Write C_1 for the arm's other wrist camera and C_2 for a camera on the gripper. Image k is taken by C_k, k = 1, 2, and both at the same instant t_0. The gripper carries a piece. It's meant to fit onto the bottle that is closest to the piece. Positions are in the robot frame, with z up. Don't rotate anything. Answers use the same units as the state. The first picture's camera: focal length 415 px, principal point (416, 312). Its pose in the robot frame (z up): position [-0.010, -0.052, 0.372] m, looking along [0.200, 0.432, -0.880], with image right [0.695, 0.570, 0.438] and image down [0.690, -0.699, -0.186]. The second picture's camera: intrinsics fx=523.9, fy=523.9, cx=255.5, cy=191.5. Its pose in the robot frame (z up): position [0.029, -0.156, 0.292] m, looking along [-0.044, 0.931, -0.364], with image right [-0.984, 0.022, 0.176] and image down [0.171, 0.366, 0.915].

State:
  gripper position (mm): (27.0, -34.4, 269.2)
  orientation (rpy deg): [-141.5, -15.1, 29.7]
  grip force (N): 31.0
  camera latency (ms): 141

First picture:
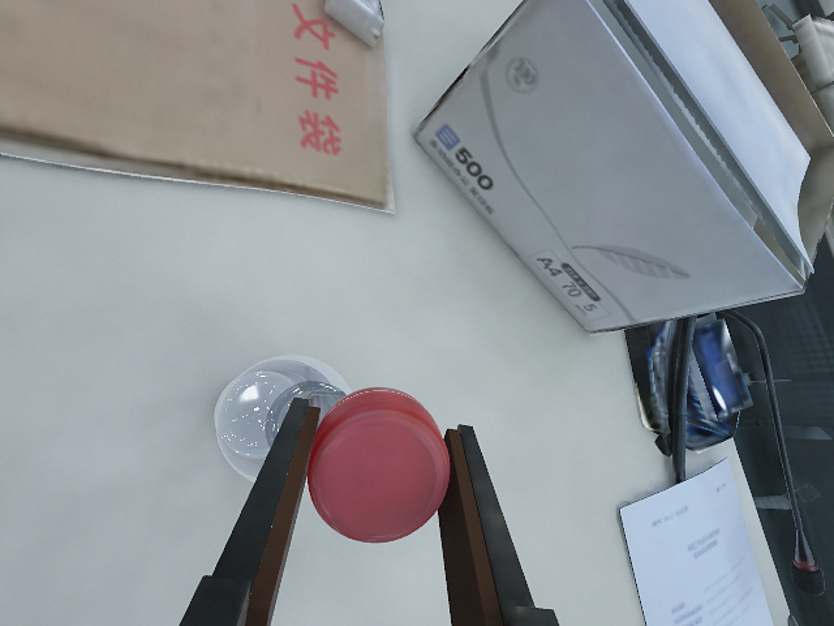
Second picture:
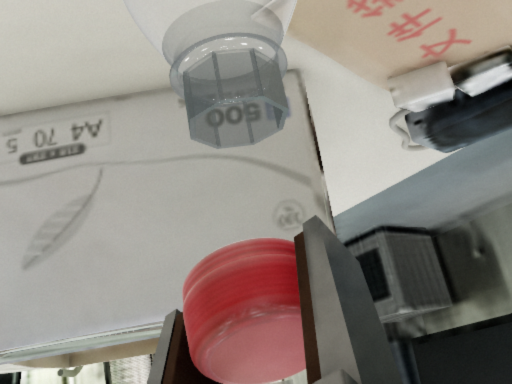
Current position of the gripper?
(27.0, -34.4, 269.2)
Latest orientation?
[-141.5, -15.1, 29.7]
